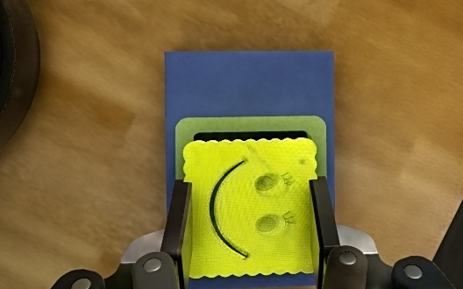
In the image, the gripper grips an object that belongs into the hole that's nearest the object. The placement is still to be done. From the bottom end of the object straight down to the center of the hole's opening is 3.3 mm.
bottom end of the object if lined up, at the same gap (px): (252, 193)
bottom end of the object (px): (251, 198)
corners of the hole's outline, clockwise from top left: (190, 132), (311, 130), (312, 249), (191, 254)
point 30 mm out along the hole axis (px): (255, 210)
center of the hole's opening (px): (252, 191)
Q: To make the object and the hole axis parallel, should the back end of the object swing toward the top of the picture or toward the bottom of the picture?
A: down
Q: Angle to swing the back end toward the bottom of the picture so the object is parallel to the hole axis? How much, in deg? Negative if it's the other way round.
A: 5
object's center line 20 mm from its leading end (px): (251, 206)
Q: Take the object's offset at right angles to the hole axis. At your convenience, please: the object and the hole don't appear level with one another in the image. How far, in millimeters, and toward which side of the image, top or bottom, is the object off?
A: Toward the bottom, 2 mm
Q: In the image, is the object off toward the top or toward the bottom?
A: Bottom
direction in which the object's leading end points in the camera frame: [-0.06, 0.07, 1.00]
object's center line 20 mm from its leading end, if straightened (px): (253, 211)
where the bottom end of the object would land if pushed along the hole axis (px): (251, 197)
